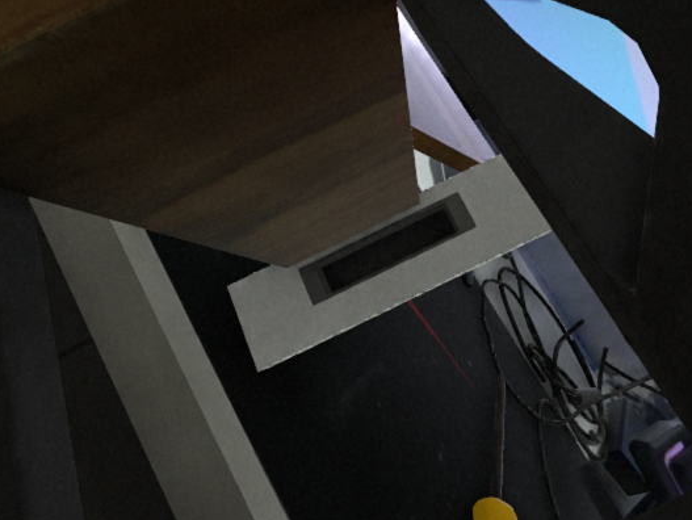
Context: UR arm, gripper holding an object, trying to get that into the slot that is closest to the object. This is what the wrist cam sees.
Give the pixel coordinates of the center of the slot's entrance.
(386, 248)
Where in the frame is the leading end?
(347, 222)
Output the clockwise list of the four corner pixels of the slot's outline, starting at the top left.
(313, 265), (444, 201), (460, 230), (326, 295)
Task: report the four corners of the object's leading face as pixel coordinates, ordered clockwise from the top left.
(275, 241), (406, 177), (420, 203), (286, 268)
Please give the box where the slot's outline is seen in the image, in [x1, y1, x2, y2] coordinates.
[313, 201, 460, 295]
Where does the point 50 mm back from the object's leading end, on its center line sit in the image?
(328, 203)
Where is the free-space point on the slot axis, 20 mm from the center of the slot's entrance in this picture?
(382, 244)
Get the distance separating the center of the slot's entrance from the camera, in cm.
27.1 cm
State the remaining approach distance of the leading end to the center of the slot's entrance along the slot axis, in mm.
Hard to tell when looking along the axis: about 9 to 37 mm. A side view would help.
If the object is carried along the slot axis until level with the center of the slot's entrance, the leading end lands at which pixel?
(351, 226)
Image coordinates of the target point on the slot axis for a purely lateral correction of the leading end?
(383, 245)
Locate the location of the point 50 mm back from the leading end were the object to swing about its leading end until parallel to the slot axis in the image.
(328, 205)
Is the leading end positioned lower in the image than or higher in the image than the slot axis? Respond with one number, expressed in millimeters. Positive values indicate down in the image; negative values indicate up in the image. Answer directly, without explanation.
-10.0
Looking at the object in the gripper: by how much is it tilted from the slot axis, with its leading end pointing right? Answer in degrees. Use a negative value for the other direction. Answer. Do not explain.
0
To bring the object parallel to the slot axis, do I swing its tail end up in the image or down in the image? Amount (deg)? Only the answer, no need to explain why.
Down, 1°
